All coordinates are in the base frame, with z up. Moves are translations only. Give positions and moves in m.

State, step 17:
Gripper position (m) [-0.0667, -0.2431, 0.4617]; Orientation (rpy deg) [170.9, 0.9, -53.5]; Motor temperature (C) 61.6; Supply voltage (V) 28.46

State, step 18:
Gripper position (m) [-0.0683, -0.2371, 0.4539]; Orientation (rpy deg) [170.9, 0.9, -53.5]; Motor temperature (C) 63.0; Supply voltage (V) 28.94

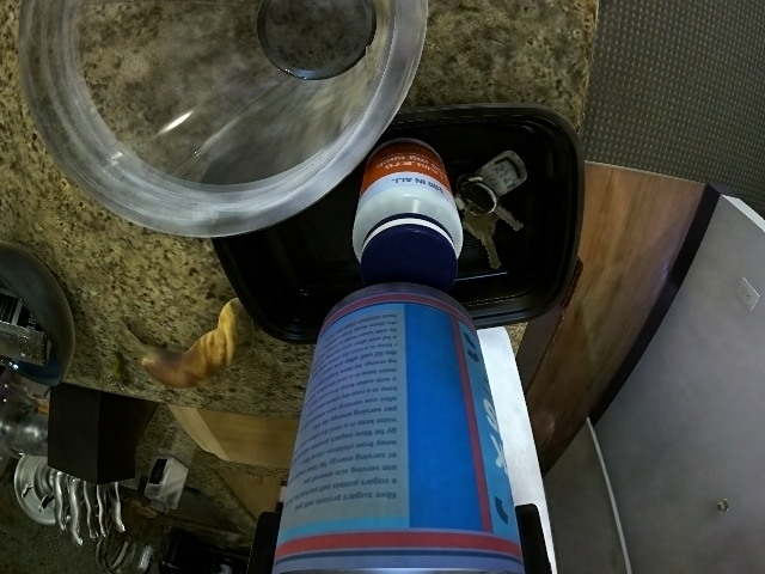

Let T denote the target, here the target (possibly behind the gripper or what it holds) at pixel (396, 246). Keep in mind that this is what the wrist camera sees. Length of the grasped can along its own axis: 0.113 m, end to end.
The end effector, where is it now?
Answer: [-0.0683, -0.2371, 0.4539]
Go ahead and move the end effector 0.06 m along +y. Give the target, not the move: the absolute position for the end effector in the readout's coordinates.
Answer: [-0.0683, -0.1771, 0.4539]
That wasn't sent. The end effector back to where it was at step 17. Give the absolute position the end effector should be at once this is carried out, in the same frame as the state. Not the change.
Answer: [-0.0667, -0.2431, 0.4617]
